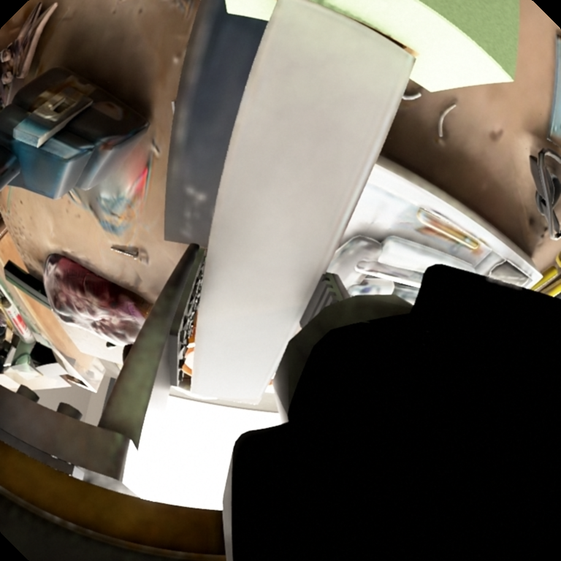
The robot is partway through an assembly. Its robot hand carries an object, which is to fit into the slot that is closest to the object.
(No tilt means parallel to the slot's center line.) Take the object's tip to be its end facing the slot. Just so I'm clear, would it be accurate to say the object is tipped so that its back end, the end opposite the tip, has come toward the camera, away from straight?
No

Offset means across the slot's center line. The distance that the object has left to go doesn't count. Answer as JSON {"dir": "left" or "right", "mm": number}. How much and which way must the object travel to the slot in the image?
{"dir": "left", "mm": 5.1}

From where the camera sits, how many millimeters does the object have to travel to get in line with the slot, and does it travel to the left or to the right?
5.1 mm, to the left

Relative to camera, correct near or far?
Far

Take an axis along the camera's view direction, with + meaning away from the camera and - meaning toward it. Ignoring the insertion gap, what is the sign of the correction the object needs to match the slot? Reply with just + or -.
+

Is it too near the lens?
Yes

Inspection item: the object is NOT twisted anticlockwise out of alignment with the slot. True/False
True

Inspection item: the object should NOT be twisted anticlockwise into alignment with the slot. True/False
False
